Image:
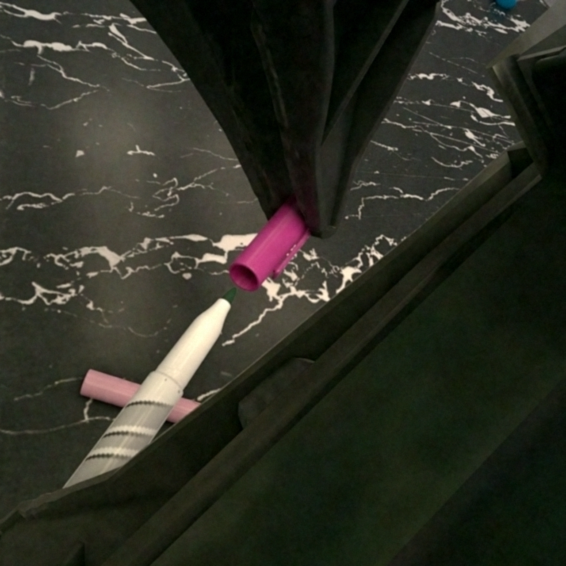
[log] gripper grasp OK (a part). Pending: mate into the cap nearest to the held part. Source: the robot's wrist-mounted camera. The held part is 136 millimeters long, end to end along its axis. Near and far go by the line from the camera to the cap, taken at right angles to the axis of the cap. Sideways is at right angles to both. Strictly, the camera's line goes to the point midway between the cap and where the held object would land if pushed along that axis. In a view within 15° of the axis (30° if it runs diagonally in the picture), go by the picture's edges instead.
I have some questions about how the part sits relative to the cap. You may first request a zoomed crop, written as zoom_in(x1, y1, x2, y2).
zoom_in(150, 230, 270, 350)
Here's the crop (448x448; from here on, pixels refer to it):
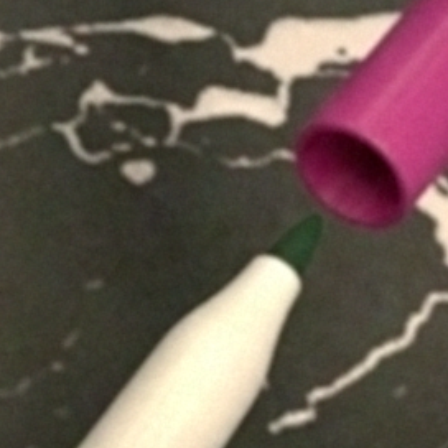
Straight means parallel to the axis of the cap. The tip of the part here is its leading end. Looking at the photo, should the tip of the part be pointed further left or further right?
It should be pointed further right.
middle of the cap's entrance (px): (350, 177)
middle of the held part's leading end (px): (320, 214)
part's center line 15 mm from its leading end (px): (222, 351)
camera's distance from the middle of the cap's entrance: 16.5 cm
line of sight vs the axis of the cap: 53°
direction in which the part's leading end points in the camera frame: [0.43, -0.67, 0.60]
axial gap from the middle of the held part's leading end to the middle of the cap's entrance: 5 mm
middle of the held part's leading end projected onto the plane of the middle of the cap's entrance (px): (350, 179)
